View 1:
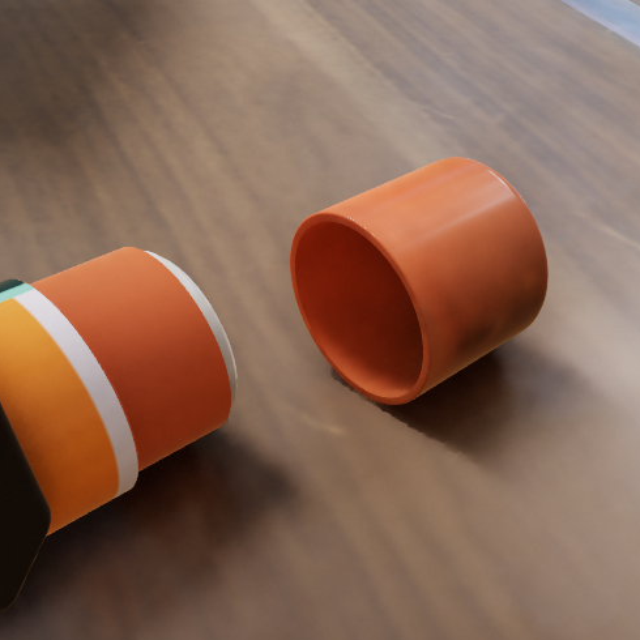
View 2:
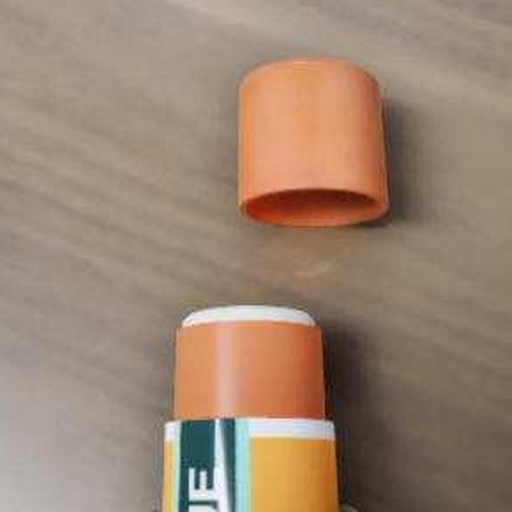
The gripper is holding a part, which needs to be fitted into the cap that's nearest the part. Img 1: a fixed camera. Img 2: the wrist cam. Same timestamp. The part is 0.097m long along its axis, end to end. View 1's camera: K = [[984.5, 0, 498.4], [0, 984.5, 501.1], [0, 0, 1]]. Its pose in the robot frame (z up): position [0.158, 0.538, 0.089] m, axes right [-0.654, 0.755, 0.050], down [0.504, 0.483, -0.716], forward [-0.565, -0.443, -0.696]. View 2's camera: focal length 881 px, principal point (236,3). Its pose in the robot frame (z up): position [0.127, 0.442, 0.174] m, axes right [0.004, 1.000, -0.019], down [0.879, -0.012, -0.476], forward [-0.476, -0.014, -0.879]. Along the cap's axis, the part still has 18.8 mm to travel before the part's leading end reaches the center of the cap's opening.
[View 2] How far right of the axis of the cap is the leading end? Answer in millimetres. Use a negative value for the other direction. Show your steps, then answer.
Leading end at (248,317), cap at (313,209)
Gap along the axis ≈ 18.8 mm
Pushed straight in, it lands at (248,209)
Its miss has a component of 64.2 px left
Scale that way ≈ 5.47 px/mm
Offset = 64.2 / 5.47 = 11.7 mm
Answer: -11.7
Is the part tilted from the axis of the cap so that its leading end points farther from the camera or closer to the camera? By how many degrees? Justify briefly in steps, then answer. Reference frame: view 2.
If it were straight, the part would be seen about 81° from end-on
It's seen about 80° from end-on
Its back end leans 81 - 80 = 1° closer to the camera, so its leading end points farther from the camera
Answer: farther, 1°
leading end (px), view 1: (184,334)
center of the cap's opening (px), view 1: (356,313)
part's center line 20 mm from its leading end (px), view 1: (41,401)
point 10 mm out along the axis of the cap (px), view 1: (298,343)
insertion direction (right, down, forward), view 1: [0.66, -0.50, 0.56]
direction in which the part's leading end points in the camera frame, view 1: [0.65, -0.49, 0.57]
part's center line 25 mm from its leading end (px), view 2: (250,481)
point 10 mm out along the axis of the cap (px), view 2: (314,265)
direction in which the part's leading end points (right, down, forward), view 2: [0.00, -0.87, 0.49]
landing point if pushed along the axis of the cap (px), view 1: (298,279)
